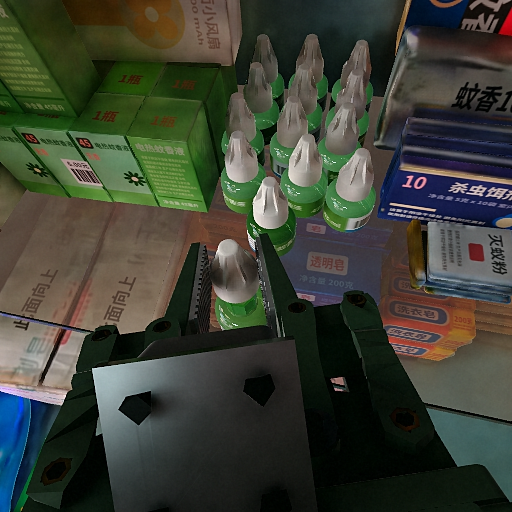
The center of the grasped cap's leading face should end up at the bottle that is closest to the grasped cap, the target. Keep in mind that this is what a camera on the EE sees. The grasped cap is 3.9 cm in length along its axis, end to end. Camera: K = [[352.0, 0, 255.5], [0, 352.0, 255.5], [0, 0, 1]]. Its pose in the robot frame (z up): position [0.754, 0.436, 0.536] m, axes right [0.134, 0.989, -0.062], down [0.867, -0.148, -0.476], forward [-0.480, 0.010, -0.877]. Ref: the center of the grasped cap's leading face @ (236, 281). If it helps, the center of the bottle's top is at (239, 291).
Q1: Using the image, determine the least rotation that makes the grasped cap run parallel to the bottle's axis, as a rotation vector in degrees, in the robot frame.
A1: [1, 0, 0]
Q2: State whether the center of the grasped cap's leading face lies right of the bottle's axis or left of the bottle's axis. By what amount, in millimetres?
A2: right, 0.1 mm
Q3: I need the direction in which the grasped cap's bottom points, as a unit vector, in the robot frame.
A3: [-0.01, -0.01, -1.00]
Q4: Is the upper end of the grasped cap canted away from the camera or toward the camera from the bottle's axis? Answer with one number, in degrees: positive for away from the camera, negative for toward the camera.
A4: -1
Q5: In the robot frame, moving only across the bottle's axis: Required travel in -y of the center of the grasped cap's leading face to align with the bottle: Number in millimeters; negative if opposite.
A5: 0.7
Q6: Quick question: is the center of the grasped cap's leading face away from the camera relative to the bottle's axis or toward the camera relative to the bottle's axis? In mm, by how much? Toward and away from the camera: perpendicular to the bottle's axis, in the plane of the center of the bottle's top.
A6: toward, 5.1 mm
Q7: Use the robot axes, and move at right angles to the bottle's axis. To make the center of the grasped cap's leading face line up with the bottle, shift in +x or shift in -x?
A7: -x
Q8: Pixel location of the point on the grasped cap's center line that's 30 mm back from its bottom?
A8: (230, 256)
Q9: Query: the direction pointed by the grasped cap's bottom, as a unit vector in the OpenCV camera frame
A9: [0.05, 0.47, 0.88]
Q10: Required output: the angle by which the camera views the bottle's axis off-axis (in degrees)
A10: 24 degrees
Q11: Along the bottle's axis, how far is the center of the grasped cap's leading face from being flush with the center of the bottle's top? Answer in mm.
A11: 26.9 mm
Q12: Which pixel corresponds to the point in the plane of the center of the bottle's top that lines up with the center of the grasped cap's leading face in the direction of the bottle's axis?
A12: (241, 298)
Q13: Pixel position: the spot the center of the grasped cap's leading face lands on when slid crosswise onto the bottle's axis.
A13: (234, 273)
